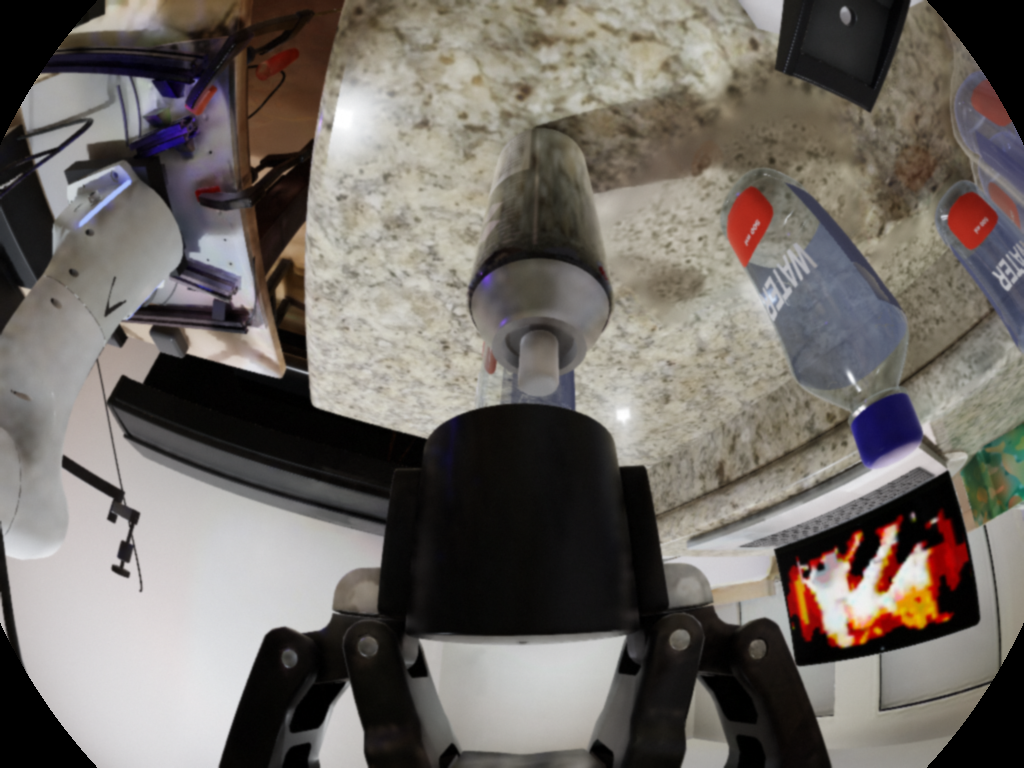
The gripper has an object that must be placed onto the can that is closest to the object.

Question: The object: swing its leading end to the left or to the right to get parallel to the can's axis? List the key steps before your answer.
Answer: Leading end at (519,460)
30 mm back along its center line: (521,569)
If it were straight, that would be at (513,571)
The difference has a component of 8.8 px to the right
At about 4.22 px/mm, that's 8.8 / 4.22 = 2.1 mm
Its rear end leans asin(2.1 / 30) = 4° that way, so its leading end points to the left
Final answer: Right

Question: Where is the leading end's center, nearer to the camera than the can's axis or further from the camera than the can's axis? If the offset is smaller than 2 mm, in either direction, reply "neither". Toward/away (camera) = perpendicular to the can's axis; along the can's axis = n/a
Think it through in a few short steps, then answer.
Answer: Leading end at (519,460), can at (538,387)
Gap along the axis ≈ 22.2 mm
Pushed straight on, it lands at (523,392)
Its miss has a component of 5.7 px further from the camera
Scale that way ≈ 1.91 px/mm
Offset = 5.7 / 1.91 = 3.0 mm
Final answer: Further

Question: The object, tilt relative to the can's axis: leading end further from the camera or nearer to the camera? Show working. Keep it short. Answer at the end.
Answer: Leading end at (519,460)
30 mm back along its center line: (521,569)
If it were straight, that would be at (513,571)
The difference has a component of 1.5 px nearer to the camera
At about 0.54 px/mm, that's 1.5 / 0.54 = 2.8 mm
Its rear end leans asin(2.8 / 30) = 5° that way, so its leading end points further from the camera
Final answer: Further

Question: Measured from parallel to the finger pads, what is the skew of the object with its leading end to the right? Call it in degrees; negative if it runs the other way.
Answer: 0
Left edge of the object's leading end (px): (425,460)
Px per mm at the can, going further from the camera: 2.0
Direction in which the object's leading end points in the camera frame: [-0.01, -0.76, 0.65]
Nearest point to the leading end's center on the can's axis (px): (535,456)
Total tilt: 7°
